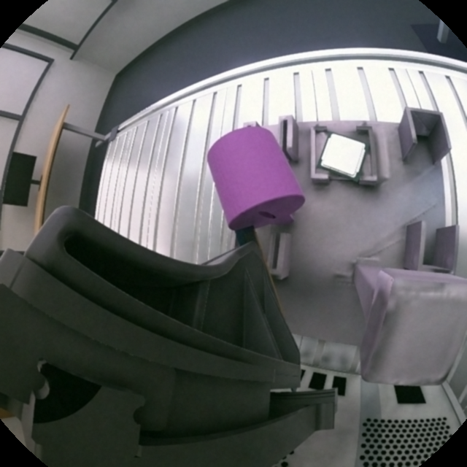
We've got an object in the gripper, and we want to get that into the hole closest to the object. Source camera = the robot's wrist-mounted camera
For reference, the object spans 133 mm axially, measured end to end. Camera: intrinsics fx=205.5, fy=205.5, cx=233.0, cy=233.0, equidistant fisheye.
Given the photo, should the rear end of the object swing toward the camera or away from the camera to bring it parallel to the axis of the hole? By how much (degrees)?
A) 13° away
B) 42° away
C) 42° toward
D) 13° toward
D
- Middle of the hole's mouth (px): [267, 215]
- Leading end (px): [244, 227]
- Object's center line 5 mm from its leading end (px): [247, 234]
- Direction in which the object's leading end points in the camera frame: [-0.34, -0.94, 0.02]
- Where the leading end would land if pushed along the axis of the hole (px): [242, 222]
